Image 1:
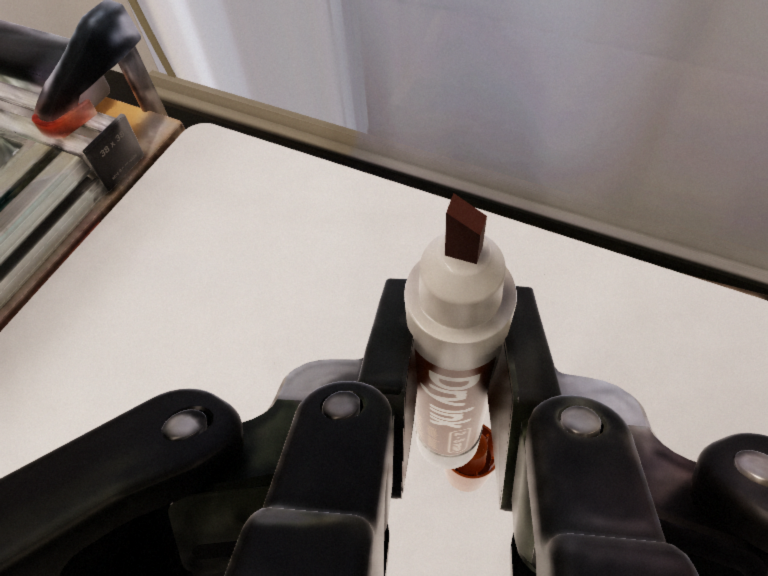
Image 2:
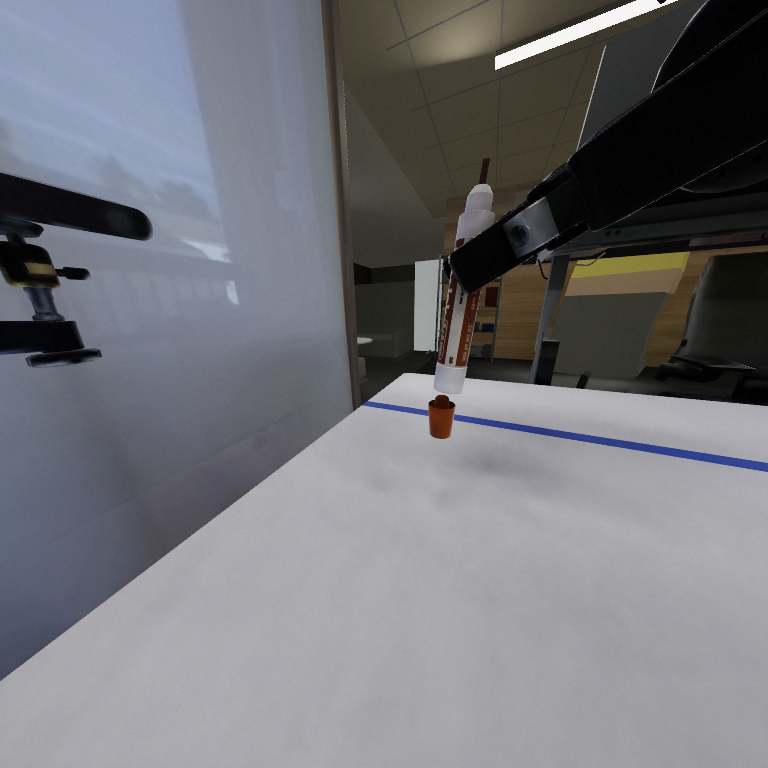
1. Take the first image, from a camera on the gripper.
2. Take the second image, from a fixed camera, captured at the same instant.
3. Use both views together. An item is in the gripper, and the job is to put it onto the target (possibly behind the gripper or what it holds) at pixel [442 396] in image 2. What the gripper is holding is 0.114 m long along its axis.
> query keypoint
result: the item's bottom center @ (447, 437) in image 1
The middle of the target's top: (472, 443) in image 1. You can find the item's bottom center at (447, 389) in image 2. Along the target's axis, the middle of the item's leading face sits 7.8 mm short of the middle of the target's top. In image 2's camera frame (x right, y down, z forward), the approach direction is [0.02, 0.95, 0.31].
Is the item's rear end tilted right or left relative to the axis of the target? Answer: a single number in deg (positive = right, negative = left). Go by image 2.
5.2
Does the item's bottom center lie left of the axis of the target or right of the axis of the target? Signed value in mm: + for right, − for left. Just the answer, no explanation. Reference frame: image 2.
3.1
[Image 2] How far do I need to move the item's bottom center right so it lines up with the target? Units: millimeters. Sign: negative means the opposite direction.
-3.1
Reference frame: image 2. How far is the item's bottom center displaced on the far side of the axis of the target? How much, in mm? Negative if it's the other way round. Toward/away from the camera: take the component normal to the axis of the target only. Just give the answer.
-7.3
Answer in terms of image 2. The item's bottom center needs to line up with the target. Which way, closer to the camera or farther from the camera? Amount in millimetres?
farther, 7.3 mm
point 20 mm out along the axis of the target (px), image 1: (478, 419)
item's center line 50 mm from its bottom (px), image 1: (452, 381)
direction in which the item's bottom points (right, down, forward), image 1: [0.07, 0.46, 0.88]
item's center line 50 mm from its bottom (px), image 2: (461, 305)
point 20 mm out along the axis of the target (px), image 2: (444, 367)
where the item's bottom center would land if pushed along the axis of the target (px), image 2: (446, 400)
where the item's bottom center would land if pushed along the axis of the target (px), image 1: (446, 446)
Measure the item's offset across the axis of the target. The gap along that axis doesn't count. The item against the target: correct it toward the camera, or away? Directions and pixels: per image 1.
away
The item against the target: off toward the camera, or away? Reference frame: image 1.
toward the camera
